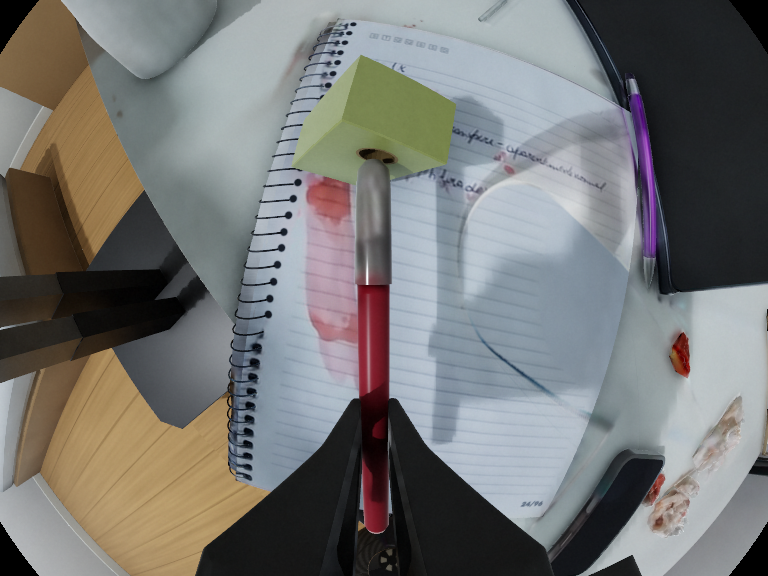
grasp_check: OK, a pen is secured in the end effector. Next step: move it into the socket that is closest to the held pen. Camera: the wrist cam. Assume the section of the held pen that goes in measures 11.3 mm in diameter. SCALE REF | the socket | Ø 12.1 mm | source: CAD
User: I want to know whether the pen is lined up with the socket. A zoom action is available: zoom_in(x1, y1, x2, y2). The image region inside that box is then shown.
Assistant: zoom_in(280, 100, 450, 270)
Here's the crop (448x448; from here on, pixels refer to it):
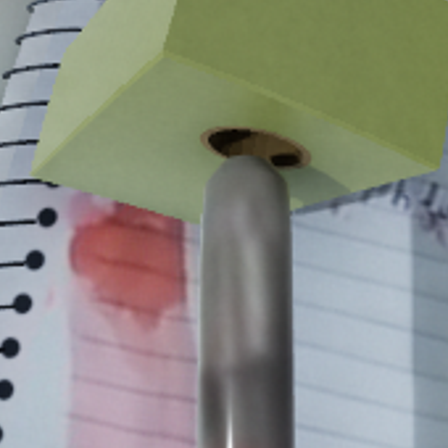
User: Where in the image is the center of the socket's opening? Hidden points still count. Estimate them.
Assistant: (255,149)
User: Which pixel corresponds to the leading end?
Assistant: (246,158)
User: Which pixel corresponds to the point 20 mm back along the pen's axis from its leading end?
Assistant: (246,314)
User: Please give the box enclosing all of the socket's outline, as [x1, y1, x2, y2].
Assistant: [207, 129, 303, 167]
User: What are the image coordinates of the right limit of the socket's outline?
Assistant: (303,159)
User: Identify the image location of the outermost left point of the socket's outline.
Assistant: (207,139)
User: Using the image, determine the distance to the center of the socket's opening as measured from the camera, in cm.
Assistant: 10.5 cm
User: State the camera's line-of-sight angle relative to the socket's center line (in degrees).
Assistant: 70
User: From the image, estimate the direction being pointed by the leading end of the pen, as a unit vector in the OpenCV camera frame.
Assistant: [0.00, -1.00, -0.07]
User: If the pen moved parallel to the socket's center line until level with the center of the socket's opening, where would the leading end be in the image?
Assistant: (249,147)
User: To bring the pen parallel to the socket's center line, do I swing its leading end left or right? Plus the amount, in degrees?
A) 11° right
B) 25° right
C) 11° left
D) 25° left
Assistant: A
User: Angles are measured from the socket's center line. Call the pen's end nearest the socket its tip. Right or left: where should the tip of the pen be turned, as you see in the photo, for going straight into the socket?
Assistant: right
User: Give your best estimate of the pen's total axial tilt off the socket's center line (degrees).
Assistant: 11
